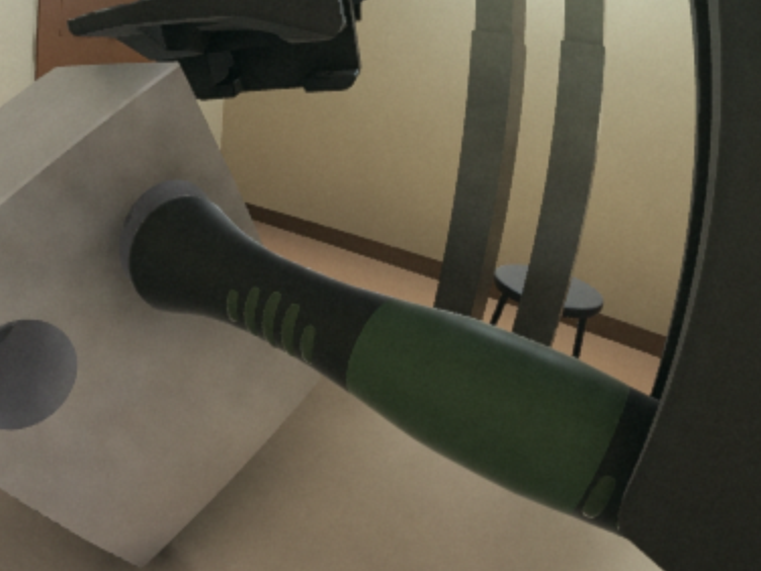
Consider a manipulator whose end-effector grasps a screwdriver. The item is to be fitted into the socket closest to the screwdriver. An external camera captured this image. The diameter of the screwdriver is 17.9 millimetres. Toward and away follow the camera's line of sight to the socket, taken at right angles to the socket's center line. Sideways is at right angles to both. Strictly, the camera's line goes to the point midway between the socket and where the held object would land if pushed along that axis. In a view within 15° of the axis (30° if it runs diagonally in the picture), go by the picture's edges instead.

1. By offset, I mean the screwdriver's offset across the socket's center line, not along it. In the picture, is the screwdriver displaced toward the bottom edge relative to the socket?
Yes
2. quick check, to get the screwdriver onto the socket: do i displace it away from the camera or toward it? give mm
away from the camera, 2 mm
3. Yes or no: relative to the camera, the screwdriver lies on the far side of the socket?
No
